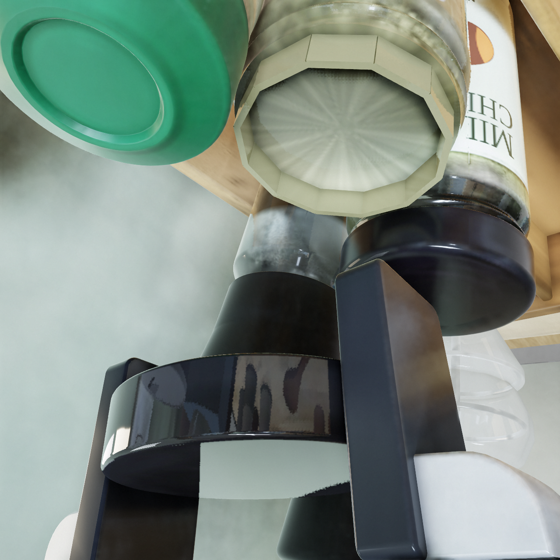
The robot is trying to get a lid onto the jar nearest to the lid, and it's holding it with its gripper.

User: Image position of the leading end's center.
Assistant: [260, 409]
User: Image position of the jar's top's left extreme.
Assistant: [233, 135]
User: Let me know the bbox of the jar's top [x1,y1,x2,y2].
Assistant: [234, 60, 450, 217]
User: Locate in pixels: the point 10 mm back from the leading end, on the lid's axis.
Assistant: [260, 470]
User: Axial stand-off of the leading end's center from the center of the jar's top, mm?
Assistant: 51.0 mm
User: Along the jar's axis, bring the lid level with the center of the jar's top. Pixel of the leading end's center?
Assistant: [305, 181]
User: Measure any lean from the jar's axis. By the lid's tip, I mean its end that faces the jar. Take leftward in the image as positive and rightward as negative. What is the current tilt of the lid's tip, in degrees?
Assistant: 11°
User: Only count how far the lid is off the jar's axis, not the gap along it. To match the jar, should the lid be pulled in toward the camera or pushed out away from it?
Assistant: Pulled in
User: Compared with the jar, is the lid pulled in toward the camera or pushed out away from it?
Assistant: Pushed out
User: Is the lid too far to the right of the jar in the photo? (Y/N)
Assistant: N
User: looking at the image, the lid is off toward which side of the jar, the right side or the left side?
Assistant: the left side
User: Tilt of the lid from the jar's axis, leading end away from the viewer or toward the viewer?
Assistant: Away
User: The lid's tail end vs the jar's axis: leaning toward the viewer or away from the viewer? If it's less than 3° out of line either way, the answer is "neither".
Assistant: Toward
